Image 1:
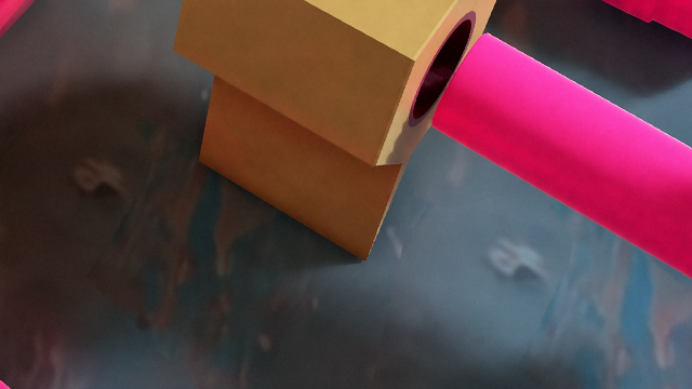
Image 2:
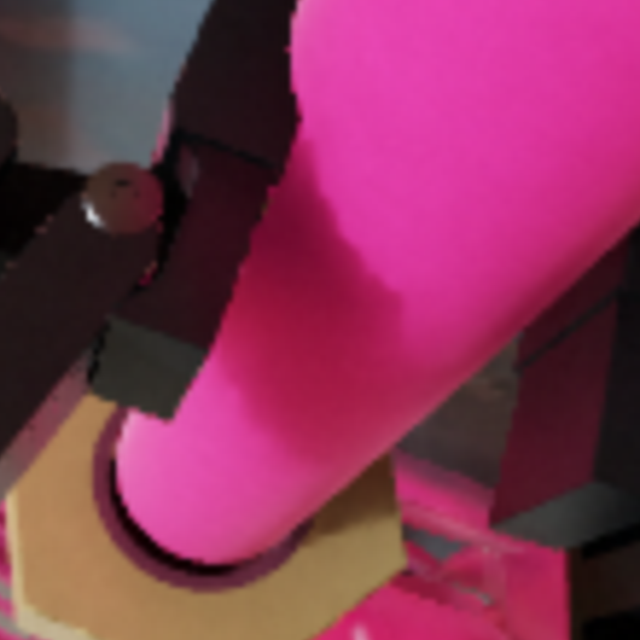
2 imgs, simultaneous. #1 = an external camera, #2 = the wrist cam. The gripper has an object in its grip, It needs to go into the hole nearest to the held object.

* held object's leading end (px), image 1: (458,79)
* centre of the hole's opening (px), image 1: (442,69)
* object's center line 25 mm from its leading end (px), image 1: (550,132)
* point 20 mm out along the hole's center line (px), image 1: (515,109)
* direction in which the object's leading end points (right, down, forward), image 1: [-0.85, -0.51, 0.15]
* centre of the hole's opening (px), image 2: (207,477)
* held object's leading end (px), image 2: (214,467)
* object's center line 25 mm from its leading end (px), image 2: (253,414)
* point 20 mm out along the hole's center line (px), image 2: (233,449)
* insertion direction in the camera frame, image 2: [-0.16, 0.43, 0.89]
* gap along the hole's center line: 0.45 cm
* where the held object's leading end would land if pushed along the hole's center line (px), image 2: (208,473)
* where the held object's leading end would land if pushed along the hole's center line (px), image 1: (442,70)
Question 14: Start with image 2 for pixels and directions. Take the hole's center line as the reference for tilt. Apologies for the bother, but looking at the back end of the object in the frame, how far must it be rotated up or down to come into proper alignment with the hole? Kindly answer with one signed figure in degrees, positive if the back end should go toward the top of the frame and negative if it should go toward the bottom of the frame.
-4°
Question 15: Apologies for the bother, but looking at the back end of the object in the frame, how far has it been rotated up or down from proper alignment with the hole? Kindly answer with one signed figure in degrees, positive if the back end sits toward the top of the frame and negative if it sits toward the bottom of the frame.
+4°
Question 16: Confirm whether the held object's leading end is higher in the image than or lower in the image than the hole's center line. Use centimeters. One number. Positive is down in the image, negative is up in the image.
-0.06
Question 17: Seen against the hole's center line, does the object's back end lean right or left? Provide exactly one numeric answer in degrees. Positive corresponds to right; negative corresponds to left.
1
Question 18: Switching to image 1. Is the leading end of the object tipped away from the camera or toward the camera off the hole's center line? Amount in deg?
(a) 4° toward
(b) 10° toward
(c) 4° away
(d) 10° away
a
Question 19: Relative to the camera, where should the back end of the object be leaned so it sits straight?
Toward the camera
